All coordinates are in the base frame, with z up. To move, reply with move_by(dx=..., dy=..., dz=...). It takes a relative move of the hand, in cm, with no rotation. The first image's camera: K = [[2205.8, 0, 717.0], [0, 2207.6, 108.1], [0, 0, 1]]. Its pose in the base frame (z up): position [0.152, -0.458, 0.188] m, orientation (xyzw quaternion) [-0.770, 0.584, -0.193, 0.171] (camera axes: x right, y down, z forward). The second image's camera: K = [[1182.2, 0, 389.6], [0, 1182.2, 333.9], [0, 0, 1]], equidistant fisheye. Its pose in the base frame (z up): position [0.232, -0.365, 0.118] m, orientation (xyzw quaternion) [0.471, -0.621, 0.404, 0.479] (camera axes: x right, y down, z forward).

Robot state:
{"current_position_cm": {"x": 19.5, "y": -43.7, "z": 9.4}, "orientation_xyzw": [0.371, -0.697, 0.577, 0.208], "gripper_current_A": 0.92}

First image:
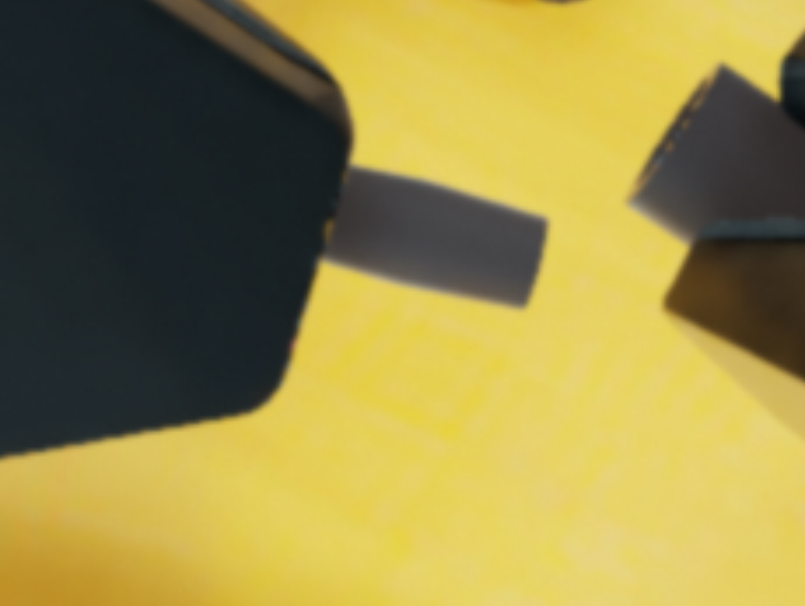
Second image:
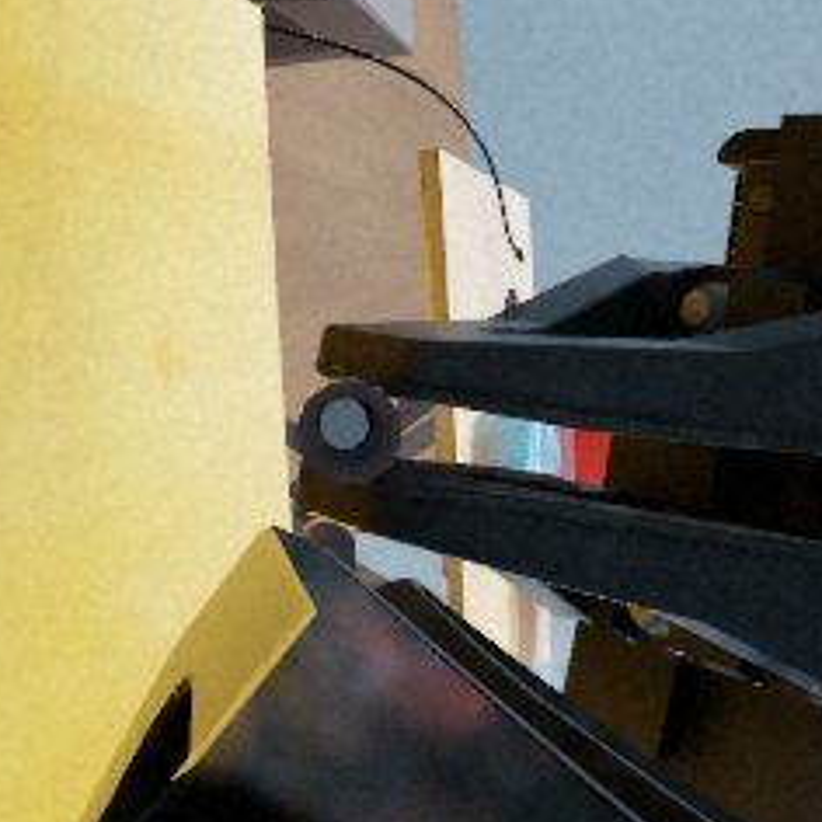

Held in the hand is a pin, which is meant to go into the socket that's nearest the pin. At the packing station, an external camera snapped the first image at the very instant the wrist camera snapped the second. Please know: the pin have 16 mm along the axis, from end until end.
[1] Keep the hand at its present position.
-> move_by(dx=0.0, dy=0.0, dz=0.0)
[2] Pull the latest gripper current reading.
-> 0.92 A
